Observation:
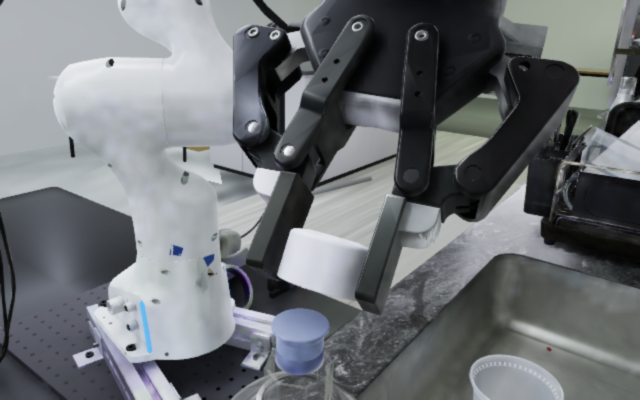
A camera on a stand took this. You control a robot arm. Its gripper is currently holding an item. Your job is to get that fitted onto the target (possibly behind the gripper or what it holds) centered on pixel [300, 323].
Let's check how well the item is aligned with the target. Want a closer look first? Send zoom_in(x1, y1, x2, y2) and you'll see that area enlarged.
zoom_in(240, 230, 400, 390)
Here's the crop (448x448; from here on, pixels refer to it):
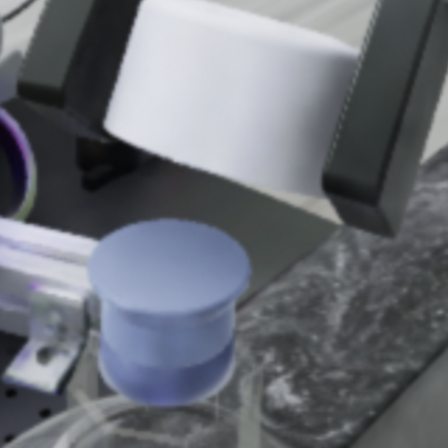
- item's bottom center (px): [224, 160]
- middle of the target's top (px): [169, 261]
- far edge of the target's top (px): [171, 216]
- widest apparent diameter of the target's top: 163 px
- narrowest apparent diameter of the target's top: 94 px
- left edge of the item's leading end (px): [103, 126]
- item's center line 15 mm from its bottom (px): [256, 46]
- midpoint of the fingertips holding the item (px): [215, 174]
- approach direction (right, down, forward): [-0.02, 0.94, 0.33]
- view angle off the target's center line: 56 degrees
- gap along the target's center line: 12 mm
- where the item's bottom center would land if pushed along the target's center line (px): [222, 239]
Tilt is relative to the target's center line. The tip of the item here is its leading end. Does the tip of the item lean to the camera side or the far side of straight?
It leans to the camera side, by 23°.
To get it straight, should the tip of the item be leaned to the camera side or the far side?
Lean it 23° to the far side.
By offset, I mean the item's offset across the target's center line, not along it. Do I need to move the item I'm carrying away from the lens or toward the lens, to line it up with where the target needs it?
I need to move it toward the lens.
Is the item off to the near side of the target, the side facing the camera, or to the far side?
far
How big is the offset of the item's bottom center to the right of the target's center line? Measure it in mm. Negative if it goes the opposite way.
7
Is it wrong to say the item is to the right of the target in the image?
No
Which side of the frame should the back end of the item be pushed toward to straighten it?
Left
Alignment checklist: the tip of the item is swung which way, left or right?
left
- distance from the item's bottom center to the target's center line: 9 mm
